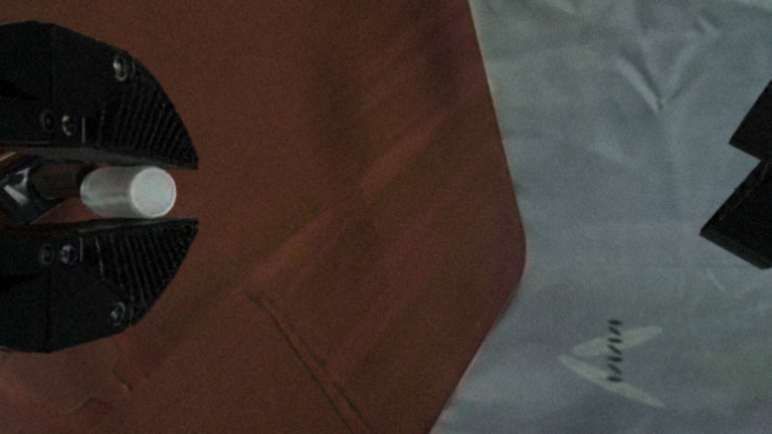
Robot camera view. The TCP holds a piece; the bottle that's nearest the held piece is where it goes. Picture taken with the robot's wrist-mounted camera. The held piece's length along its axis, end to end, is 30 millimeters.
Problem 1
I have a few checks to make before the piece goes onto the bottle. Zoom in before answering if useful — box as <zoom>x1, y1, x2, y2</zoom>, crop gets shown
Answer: <zoom>30, 140, 190, 300</zoom>
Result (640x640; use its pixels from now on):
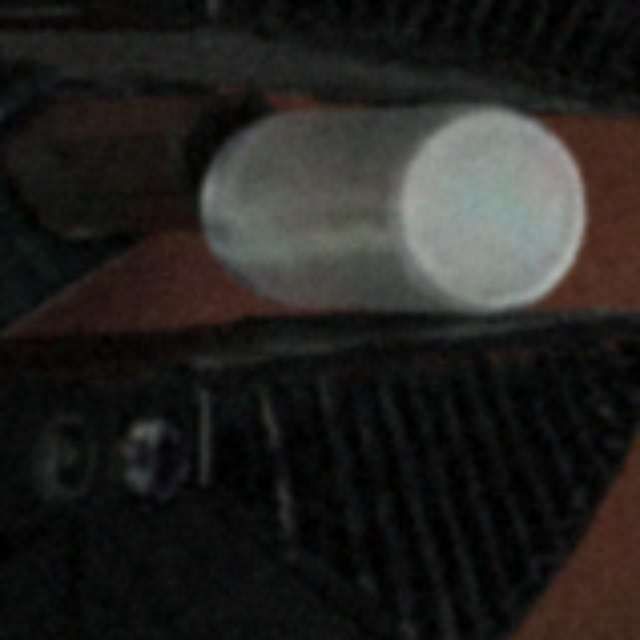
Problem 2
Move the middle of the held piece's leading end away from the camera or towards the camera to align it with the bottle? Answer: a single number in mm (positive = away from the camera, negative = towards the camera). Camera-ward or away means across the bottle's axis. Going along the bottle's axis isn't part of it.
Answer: -2.0
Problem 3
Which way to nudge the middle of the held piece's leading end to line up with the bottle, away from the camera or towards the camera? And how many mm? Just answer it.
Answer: towards, 2.0 mm
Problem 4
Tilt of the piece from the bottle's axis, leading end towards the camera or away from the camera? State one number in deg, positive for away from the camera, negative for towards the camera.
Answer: +2.8
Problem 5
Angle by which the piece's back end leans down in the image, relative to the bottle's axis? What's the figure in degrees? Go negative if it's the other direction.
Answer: +0.1
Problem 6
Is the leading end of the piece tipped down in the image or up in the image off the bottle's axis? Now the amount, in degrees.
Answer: up, 0.1°
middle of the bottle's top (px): [235, 161]
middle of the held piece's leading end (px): [303, 208]
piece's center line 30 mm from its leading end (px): [495, 209]
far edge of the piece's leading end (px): [398, 206]
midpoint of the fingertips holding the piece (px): [526, 212]
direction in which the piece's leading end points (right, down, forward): [-0.78, -0.03, 0.63]
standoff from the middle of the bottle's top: 6.6 mm
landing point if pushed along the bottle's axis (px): [261, 208]
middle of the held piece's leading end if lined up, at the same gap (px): [277, 160]
